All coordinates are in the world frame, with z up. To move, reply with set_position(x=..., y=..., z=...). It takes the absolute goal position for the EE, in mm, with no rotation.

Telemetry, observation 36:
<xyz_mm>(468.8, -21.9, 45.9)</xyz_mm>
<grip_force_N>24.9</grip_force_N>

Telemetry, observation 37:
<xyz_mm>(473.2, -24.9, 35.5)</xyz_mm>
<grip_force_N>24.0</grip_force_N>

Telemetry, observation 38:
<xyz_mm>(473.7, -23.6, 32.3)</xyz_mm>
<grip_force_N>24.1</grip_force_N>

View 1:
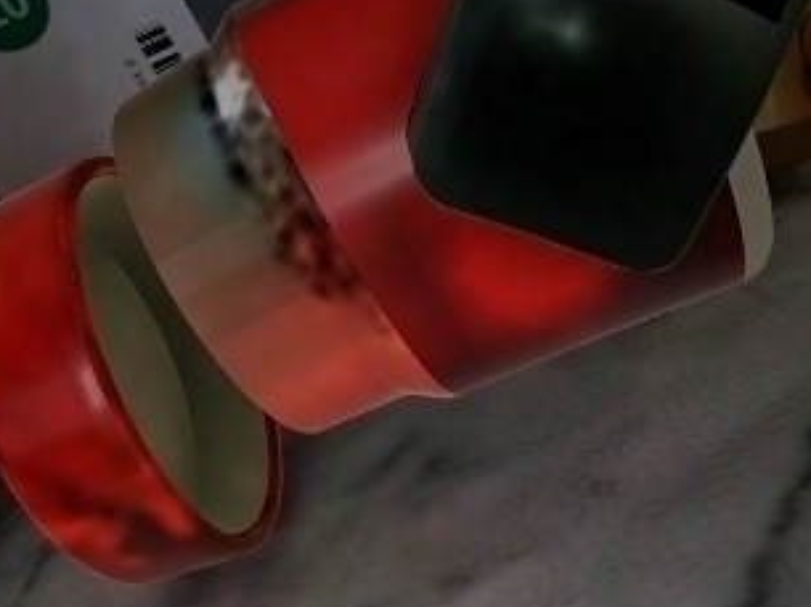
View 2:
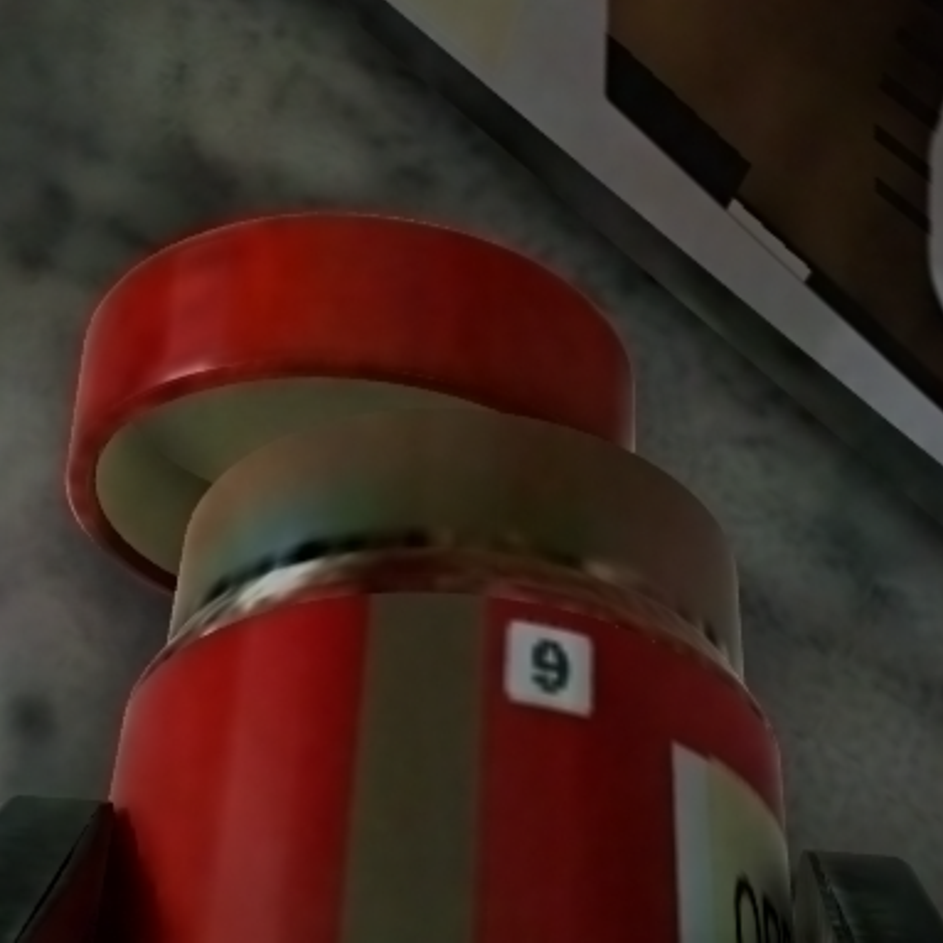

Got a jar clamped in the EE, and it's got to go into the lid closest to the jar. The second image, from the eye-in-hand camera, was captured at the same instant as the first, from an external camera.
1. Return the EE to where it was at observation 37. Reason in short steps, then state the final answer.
Now at (473.7, -23.6, 32.3)
Move by (-0.5, -1.3, 3.2)
x: 473.7 - 0.5 = 473.2
y: -23.6 - 1.3 = -24.9
z: 32.3 + 3.2 = 35.5
=> set_position(x=473.2, y=-24.9, z=35.5)
